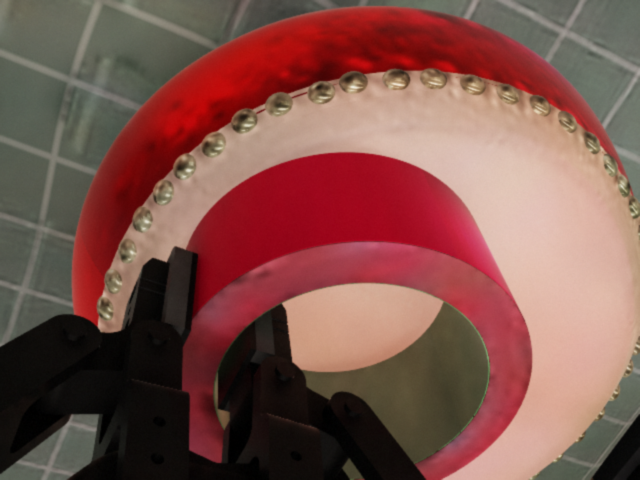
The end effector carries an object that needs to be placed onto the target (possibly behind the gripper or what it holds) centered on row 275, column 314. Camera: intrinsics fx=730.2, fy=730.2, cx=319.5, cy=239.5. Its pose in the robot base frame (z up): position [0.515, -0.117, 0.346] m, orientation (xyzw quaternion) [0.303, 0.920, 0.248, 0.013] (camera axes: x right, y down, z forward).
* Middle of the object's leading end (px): [336, 289]
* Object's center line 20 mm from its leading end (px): [342, 329]
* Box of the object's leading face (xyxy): [180, 151, 484, 396]
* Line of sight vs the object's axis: 39°
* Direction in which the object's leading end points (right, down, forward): [-0.08, -0.57, 0.81]
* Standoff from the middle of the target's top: 1.0 cm
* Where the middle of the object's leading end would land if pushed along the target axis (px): [332, 274]

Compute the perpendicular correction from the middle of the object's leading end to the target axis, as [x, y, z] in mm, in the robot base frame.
[5.3, -3.6, 0.0]

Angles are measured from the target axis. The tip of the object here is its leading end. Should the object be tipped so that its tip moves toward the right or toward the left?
Its tip should move toward the left.

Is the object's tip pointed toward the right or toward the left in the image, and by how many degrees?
Toward the right, 4°

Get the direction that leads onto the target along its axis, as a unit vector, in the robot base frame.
[0.00, 0.00, -1.00]

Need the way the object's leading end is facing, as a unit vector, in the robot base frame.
[-0.11, -0.08, -0.99]

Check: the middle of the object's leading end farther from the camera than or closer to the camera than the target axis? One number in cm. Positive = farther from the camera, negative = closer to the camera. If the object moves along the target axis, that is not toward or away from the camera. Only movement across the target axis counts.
0.1

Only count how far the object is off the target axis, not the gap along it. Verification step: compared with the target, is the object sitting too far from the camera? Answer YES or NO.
YES

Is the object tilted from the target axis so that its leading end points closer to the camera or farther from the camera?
Closer

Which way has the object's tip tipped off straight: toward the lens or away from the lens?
Toward the lens, by 7°.

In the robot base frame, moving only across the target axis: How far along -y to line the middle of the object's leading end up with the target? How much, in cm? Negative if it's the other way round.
0.4
